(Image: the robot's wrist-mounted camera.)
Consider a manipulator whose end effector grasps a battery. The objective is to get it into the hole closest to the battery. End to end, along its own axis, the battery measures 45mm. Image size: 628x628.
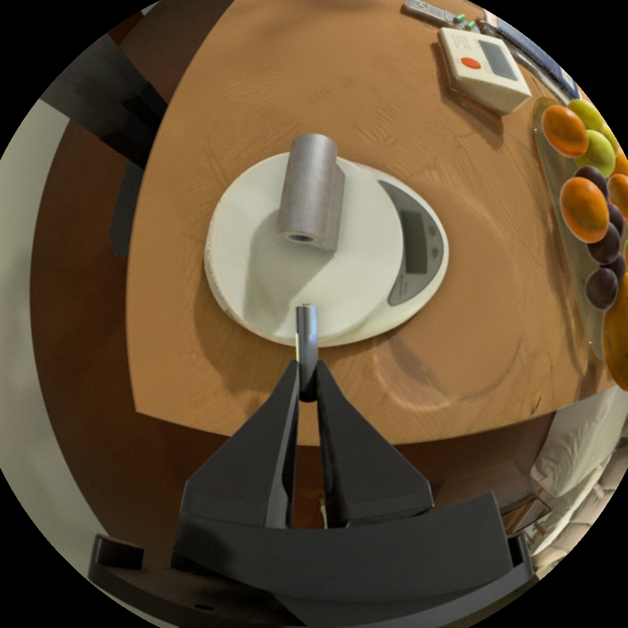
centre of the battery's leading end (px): (306, 303)
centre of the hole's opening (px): (300, 238)
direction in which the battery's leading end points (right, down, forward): [-0.01, -0.99, -0.10]
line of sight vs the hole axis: 78°

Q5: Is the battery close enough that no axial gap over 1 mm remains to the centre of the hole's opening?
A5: no
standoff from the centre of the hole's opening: 2.67 cm
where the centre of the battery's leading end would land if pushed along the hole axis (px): (313, 242)
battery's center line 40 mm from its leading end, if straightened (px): (295, 389)

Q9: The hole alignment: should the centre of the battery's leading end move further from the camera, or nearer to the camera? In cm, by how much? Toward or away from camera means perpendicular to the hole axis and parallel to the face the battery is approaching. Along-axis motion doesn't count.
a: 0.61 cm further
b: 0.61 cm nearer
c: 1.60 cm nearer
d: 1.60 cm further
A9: b
